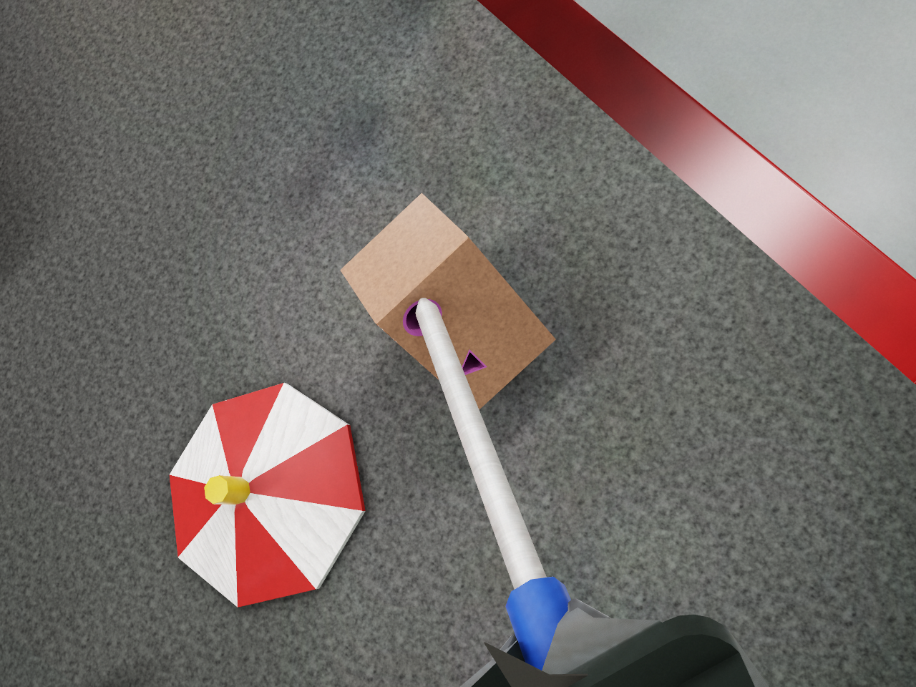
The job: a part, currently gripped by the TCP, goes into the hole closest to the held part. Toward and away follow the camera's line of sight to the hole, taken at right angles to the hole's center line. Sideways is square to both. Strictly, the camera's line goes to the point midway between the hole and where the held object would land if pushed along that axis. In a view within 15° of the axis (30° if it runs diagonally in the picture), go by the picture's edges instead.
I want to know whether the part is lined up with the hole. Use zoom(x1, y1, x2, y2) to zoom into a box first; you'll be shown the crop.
zoom(350, 240, 490, 380)
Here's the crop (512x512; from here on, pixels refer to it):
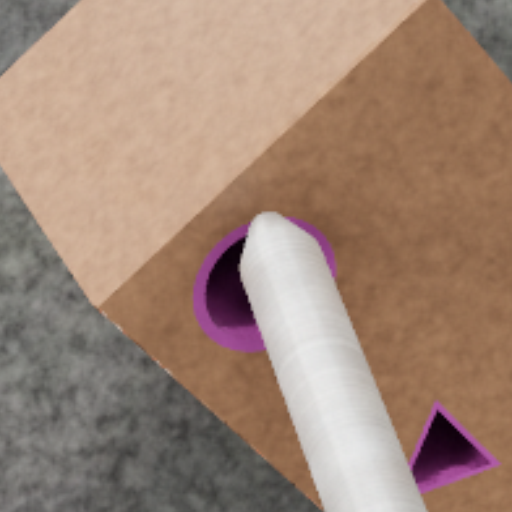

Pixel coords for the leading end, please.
[266, 225]

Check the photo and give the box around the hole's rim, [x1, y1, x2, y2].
[205, 227, 324, 340]

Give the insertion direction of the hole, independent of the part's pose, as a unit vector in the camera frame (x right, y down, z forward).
[-0.40, -0.50, 0.76]

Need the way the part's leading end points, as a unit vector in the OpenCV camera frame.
[-0.25, -0.61, 0.75]

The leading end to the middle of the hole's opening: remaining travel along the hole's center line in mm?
2 mm

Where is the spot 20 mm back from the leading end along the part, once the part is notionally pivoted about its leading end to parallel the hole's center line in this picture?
[339, 315]

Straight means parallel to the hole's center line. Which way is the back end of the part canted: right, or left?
It's canted left.

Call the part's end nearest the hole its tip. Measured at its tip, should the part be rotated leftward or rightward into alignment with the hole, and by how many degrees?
Leftward, 10.8°

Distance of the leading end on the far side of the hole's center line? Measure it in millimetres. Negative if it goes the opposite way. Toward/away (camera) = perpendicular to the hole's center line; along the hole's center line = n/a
-8

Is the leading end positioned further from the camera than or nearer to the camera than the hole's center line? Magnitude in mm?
8 mm nearer
